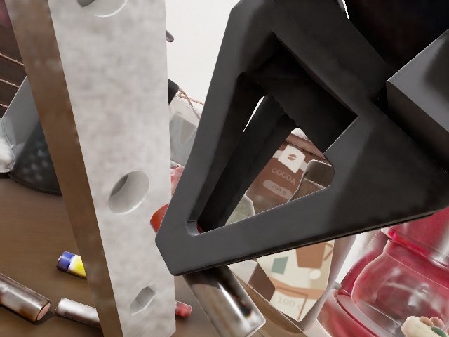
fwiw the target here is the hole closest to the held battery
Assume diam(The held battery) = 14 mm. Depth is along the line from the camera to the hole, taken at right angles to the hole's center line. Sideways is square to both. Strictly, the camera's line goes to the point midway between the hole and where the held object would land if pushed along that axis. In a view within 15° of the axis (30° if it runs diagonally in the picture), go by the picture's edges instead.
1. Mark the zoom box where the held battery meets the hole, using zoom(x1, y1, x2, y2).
zoom(70, 97, 310, 337)
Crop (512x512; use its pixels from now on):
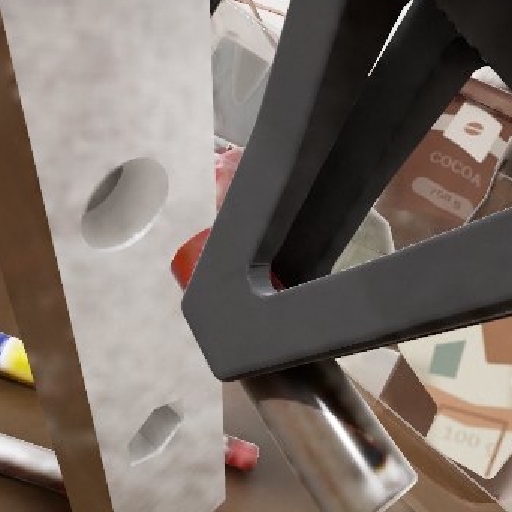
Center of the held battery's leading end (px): (202, 243)
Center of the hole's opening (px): (127, 205)
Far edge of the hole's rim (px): (154, 223)
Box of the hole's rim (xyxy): [81, 157, 168, 251]
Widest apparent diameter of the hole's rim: 108 px
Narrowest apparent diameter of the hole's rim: 69 px
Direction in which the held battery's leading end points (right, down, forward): [-0.58, -0.68, 0.45]
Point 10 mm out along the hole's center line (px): (163, 231)
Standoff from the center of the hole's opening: 17.1 mm
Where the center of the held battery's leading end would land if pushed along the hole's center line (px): (138, 199)
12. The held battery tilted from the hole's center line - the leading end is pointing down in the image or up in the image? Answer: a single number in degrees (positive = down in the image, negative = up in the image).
-18
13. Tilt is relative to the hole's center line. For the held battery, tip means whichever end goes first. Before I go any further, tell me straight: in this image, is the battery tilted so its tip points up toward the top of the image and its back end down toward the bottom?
Yes
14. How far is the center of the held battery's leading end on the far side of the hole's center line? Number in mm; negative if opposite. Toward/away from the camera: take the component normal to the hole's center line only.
1.4
